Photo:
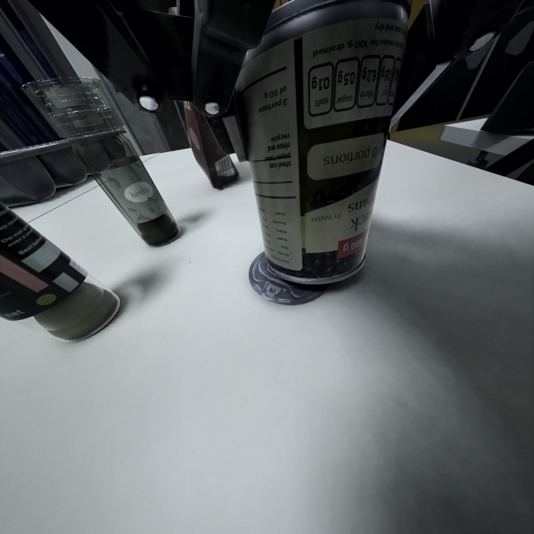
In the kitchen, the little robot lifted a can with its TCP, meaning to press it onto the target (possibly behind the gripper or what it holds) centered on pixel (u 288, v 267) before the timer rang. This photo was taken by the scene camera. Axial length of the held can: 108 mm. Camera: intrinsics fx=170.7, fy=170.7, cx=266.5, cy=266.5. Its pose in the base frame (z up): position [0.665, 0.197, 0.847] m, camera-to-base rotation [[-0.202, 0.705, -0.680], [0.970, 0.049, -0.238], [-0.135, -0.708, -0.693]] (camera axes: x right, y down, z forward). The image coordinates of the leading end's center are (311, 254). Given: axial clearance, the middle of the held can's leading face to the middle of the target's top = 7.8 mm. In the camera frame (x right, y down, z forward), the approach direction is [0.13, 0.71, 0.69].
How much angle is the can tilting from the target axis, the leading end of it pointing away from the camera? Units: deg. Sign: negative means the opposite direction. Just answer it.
-9.8
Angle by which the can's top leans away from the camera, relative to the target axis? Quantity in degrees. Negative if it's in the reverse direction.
9.8
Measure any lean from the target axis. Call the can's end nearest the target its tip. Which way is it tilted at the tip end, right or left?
right
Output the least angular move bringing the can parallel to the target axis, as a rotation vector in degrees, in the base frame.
[-3, 10, 0]
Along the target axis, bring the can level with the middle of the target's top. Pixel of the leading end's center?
(311, 261)
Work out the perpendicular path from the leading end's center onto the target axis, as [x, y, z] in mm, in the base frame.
[9.0, -17.6, 0.0]
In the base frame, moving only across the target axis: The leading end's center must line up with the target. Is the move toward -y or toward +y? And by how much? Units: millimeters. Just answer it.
-y, 17.6 mm
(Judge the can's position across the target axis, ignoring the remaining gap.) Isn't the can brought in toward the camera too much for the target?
No
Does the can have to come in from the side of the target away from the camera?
Yes
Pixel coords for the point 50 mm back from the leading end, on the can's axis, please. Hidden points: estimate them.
(311, 186)
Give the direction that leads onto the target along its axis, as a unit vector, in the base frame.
[0.00, 0.00, -1.00]
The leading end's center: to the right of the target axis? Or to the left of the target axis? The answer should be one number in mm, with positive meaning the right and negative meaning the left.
18.2
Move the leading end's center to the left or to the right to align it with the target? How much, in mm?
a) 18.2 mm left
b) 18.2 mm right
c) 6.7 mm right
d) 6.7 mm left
a
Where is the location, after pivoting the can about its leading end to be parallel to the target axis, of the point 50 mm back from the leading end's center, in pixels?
(315, 190)
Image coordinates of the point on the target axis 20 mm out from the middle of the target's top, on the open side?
(287, 248)
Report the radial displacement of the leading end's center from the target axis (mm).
19.7 mm
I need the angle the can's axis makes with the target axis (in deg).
10.0°
